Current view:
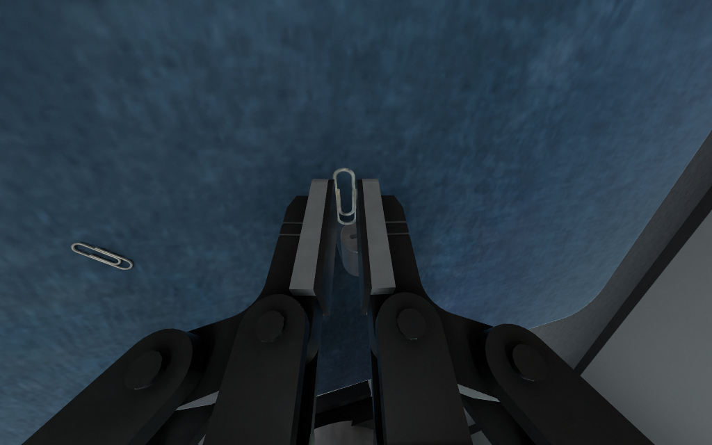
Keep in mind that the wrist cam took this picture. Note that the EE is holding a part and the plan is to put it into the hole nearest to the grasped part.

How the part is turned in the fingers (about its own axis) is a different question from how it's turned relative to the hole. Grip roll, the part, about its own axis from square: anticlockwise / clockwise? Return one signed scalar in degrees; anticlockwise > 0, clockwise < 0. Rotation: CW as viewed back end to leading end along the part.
+1
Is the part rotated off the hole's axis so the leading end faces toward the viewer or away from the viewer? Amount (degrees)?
toward, 1 degree
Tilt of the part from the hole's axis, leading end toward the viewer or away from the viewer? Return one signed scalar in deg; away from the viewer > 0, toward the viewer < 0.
-1
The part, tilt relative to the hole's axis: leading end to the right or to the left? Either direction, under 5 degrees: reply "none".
none
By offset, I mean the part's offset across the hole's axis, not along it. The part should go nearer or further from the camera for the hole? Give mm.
Further, 2.4 mm.
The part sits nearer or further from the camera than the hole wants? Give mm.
Nearer, 2.4 mm.
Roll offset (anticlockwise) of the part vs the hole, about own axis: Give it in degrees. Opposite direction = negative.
-15
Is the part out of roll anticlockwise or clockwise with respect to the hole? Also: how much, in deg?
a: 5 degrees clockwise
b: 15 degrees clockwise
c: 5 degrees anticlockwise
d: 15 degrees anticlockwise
b
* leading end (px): (347, 224)
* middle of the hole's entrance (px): (359, 234)
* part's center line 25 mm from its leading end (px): (345, 177)
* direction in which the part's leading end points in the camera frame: [-0.01, 0.61, 0.79]
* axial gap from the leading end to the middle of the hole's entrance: 11.7 mm
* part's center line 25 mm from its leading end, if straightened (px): (344, 178)
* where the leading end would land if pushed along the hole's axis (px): (348, 239)
